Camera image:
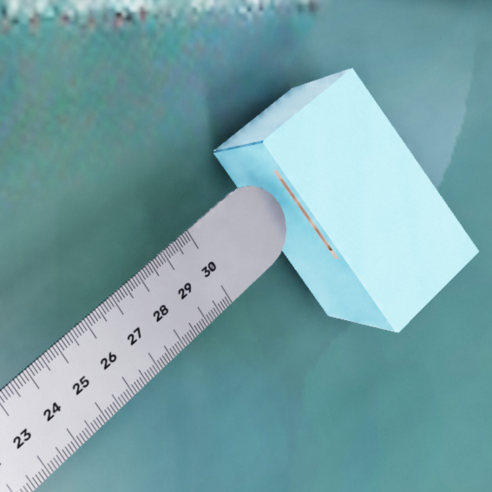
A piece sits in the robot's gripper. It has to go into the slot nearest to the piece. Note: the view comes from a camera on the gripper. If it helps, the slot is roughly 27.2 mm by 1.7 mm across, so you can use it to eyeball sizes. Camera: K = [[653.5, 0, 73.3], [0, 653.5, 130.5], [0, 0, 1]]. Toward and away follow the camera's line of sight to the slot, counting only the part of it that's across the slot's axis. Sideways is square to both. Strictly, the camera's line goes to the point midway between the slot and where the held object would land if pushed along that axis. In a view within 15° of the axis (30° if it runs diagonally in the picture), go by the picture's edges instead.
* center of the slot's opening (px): (306, 214)
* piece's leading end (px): (278, 203)
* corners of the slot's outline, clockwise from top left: (279, 179), (282, 178), (332, 250), (329, 250)
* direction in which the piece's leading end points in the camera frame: [0.76, -0.55, 0.35]
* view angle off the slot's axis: 63.9°
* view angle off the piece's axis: 59.8°
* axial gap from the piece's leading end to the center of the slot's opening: 3.1 mm
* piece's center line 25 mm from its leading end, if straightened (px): (221, 253)

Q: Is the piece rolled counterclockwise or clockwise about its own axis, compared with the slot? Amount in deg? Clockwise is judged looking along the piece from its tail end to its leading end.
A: 7.1° clockwise

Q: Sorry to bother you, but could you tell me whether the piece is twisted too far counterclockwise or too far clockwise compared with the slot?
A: Clockwise

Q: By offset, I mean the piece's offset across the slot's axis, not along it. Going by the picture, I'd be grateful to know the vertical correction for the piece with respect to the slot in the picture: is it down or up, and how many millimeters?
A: Down, 7.8 mm

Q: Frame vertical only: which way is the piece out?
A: Toward the top

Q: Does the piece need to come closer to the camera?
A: Yes.

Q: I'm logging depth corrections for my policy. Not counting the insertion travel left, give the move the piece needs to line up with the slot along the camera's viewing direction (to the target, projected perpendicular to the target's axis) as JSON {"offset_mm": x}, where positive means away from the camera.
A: {"offset_mm": -2.0}

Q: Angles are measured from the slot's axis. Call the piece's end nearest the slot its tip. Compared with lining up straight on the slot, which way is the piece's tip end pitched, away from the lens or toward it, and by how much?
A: Away from the lens, 5.1°

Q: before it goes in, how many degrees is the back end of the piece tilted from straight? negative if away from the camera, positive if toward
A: +5.1°
